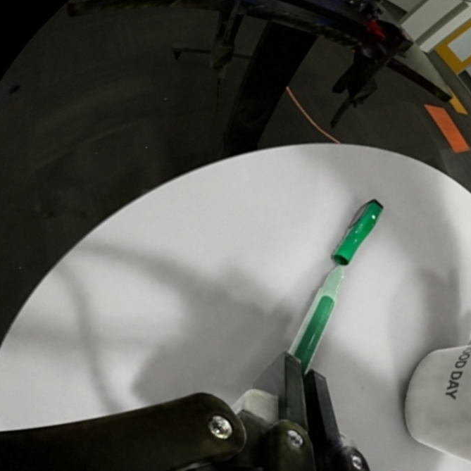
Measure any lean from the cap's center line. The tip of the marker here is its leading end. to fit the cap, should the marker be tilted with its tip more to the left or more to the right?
right
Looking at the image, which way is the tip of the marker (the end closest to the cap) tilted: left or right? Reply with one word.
left
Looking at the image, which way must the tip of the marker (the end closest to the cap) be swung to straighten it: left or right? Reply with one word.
right
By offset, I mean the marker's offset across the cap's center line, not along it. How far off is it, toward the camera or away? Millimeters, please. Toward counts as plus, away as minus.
+2.1 mm
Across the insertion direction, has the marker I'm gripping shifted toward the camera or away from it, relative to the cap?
It has shifted toward the camera.
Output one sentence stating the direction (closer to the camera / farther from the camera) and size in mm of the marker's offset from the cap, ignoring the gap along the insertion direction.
The marker is 2.1 mm closer to the camera.
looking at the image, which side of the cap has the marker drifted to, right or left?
right
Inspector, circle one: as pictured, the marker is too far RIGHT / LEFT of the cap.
Right
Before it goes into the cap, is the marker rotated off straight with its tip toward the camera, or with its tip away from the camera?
It's rotated with its tip away from the camera.
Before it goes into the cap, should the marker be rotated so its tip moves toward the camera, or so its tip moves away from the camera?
It should be rotated so its tip moves toward the camera.
